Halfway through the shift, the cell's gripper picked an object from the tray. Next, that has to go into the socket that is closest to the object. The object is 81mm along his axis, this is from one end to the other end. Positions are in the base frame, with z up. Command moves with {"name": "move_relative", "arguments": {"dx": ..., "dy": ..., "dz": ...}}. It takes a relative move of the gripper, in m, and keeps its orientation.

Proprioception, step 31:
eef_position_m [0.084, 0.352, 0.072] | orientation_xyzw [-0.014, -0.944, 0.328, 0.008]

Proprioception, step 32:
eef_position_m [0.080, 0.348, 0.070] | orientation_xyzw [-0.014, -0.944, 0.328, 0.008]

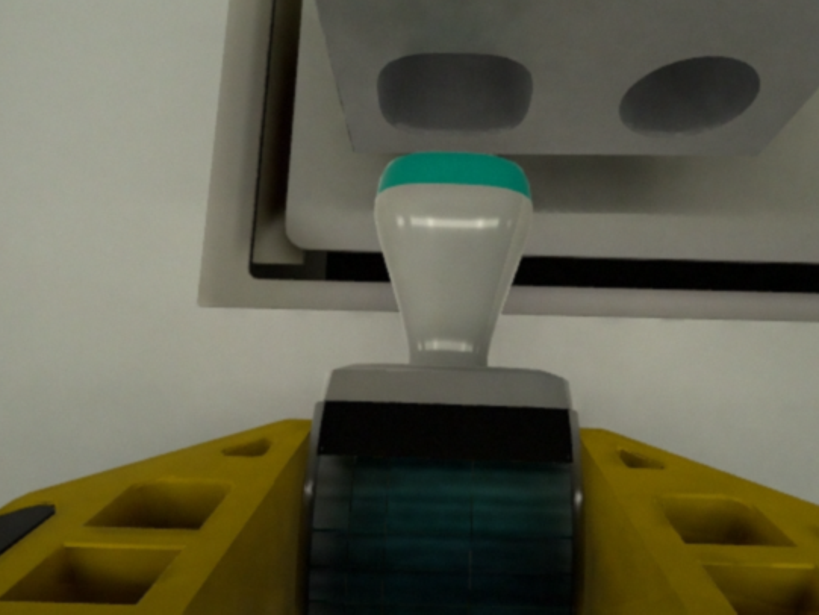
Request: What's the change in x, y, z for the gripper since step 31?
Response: [-0.004, -0.004, -0.002]
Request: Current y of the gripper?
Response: 0.348 m
